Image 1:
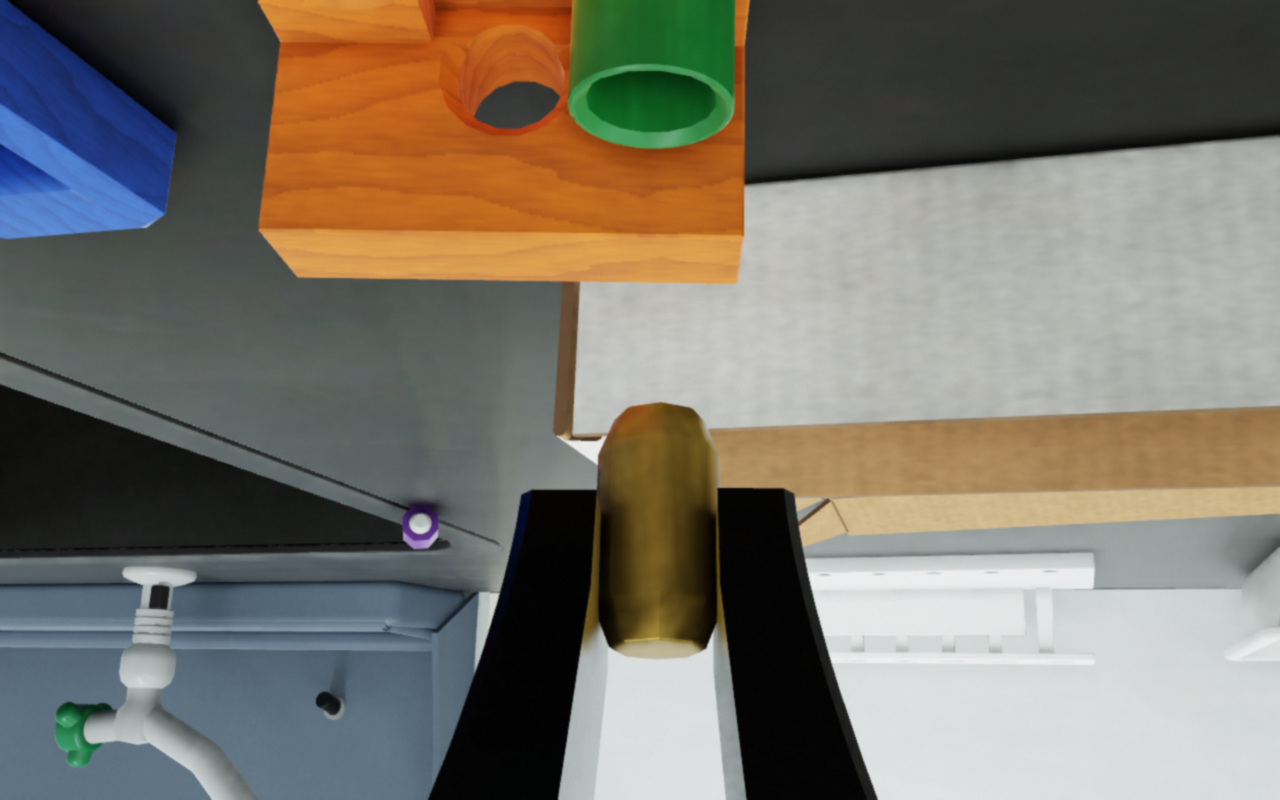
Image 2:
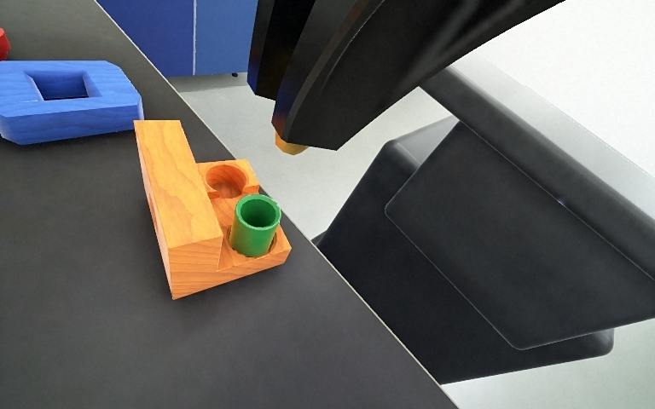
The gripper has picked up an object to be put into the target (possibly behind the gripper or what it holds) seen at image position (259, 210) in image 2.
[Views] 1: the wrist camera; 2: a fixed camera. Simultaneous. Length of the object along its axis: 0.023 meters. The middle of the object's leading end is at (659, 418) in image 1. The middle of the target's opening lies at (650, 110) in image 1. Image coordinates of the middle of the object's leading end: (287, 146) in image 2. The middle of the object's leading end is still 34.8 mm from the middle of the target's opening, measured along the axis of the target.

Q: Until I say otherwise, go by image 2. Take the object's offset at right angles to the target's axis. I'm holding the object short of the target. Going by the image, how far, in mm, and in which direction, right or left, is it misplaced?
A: 2.6 mm, right

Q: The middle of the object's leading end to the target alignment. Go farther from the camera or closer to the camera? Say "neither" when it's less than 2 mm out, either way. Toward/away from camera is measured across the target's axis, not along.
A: neither

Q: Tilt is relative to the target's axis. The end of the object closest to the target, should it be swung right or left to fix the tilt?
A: It should be swung right.

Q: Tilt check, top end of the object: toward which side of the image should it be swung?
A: Left

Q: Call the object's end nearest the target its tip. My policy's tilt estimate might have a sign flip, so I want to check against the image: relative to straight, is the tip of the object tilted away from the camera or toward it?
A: The tip is tilted toward the camera.

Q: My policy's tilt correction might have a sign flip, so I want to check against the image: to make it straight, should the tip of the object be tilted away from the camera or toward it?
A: The tip should be tilted away from the camera.
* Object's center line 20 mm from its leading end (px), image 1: (657, 618)
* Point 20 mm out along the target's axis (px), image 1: (646, 284)
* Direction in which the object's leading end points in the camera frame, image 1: [0.01, -0.91, 0.40]
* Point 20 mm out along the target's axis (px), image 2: (269, 176)
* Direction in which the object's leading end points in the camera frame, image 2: [-0.48, 0.63, 0.62]
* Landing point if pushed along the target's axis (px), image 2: (265, 213)
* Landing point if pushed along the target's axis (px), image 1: (666, 101)
